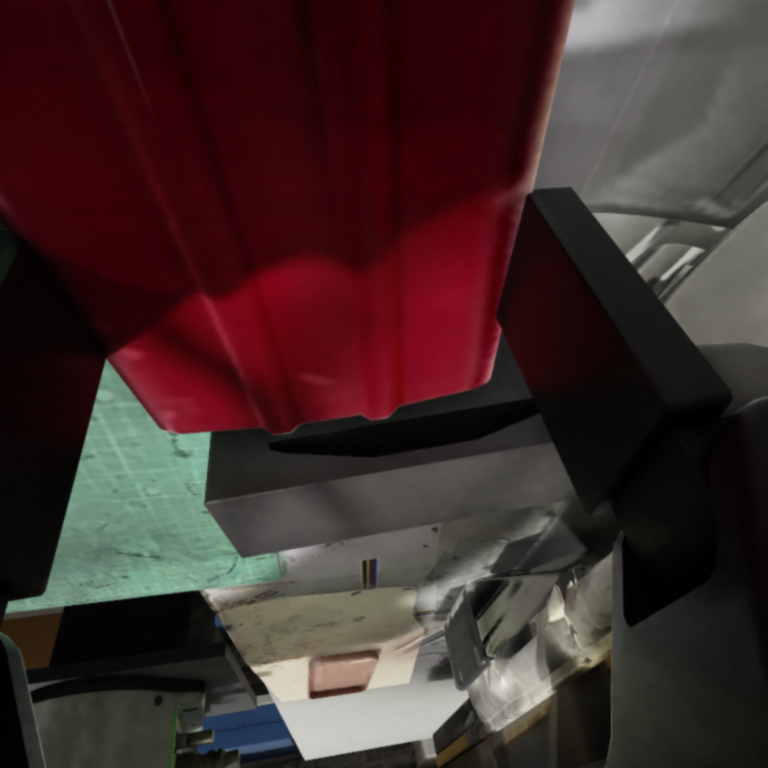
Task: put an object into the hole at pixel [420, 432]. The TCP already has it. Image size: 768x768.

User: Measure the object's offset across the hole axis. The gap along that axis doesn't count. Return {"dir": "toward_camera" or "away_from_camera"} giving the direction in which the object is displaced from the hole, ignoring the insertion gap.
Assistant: {"dir": "toward_camera"}
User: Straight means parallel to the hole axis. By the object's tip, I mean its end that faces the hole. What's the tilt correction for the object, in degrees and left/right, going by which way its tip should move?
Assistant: 2° right
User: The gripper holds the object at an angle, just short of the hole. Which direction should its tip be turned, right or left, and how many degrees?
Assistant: Right, 2 degrees
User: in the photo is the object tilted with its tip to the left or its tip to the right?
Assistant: left
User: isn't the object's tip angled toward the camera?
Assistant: no
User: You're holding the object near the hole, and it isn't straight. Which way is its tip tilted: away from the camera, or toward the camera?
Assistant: away
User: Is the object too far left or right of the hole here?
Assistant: left
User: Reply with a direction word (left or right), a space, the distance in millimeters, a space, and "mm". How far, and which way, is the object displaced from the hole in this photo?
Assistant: left 17 mm
